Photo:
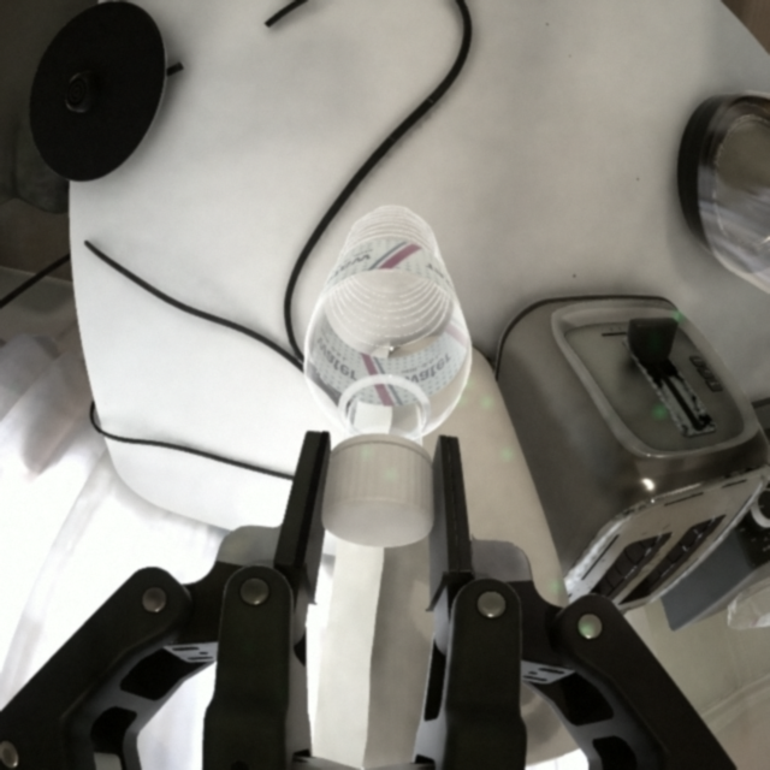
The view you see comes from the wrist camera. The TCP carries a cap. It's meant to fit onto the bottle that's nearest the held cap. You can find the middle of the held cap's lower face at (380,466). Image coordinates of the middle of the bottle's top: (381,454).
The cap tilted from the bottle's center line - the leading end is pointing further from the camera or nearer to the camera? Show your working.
If it were straight, the cap would be seen about 50° from end-on
It's seen about 55° from end-on
Its back end leans 55 - 50 = 5° further from the camera, so its leading end points nearer to the camera
=> nearer
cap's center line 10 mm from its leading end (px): (378,498)
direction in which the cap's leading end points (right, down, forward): [0.03, -0.68, 0.73]
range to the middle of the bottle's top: 10.4 cm
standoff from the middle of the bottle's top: 4.6 mm
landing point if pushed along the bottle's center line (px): (380,453)
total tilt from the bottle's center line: 5 degrees
